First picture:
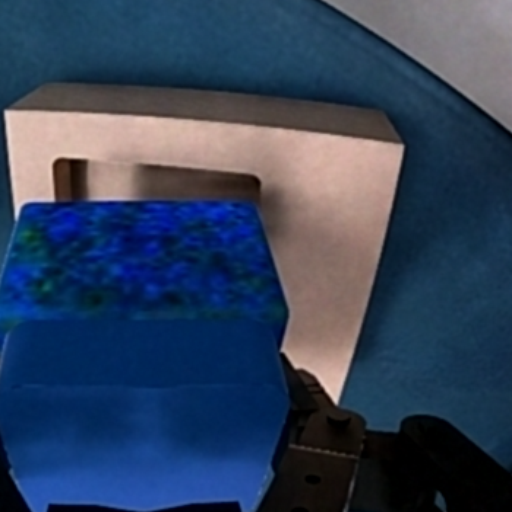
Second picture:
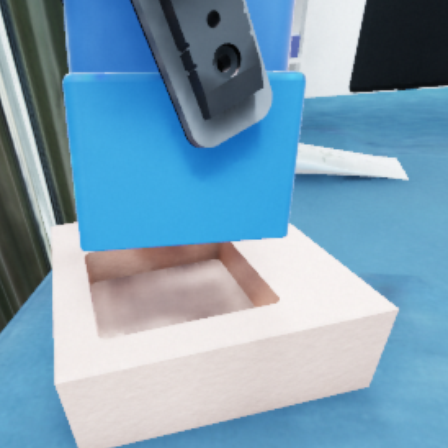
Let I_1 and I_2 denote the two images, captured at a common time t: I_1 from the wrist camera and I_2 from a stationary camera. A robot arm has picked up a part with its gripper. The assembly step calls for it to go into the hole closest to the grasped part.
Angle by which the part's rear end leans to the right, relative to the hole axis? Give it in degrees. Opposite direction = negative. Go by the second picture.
3.7
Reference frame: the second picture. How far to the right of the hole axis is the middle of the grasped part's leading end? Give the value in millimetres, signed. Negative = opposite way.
0.3
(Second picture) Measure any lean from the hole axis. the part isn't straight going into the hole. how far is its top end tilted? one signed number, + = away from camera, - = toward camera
+14.3°
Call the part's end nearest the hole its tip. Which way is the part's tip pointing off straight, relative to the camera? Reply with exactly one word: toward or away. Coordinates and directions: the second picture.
toward
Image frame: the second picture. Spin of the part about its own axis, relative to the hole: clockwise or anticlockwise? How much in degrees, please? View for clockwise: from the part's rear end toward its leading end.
Clockwise, 0.6 deg
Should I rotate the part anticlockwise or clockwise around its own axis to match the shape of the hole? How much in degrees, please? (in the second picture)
Anticlockwise, 0.6 deg
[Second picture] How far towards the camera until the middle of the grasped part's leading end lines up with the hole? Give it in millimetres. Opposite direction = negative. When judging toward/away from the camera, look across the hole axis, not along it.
0.0
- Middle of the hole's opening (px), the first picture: [152, 257]
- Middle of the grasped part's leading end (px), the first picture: [138, 291]
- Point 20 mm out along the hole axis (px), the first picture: [138, 290]
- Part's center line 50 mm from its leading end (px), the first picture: [140, 429]
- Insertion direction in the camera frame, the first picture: [0.22, -0.53, 0.82]
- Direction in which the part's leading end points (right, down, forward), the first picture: [-0.01, -0.63, 0.77]
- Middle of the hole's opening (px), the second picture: [169, 274]
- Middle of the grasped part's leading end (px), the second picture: [166, 227]
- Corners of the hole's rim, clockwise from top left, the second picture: [83, 253], [218, 228], [283, 301], [98, 340]
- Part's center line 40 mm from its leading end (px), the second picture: [165, 100]
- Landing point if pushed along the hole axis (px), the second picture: [170, 274]
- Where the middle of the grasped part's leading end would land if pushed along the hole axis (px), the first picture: [152, 257]
